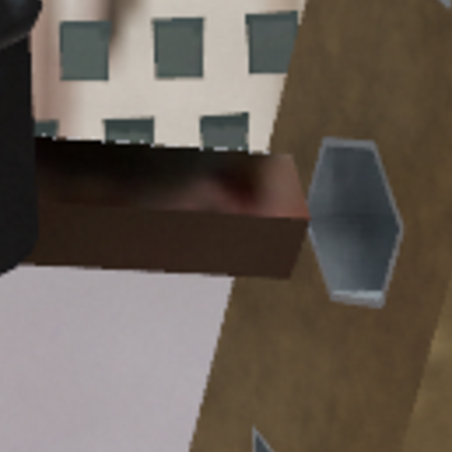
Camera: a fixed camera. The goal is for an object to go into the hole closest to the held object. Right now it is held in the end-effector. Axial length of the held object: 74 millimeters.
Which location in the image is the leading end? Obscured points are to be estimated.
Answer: [270, 214]
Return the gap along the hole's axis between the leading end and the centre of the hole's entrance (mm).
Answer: 8.0
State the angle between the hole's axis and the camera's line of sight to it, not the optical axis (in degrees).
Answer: 59.8
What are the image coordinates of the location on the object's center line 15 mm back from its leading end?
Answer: [141, 209]
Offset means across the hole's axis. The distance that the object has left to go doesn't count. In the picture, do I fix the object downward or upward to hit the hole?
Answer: Fix it downward in the picture.
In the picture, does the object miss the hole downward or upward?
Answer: It misses upward in the picture.
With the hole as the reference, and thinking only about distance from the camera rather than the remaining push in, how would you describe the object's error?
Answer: Further from the camera than the target
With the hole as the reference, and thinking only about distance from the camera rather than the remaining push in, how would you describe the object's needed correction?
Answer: Closer to the camera
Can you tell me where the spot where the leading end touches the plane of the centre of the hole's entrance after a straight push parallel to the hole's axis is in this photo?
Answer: [339, 212]
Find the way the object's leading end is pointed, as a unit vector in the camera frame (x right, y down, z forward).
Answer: [0.85, 0.06, 0.53]
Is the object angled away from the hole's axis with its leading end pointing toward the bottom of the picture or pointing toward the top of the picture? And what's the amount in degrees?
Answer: 3.9° down
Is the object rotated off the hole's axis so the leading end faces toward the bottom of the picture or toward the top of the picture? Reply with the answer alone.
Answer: Down
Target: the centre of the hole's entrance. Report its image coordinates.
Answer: [352, 221]
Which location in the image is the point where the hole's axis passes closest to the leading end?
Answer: [283, 224]
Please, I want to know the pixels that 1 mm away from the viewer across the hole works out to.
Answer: 5.0
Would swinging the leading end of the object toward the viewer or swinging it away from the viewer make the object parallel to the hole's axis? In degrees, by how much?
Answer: 3.1° toward
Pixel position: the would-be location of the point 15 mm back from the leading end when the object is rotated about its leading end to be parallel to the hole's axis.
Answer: [137, 219]
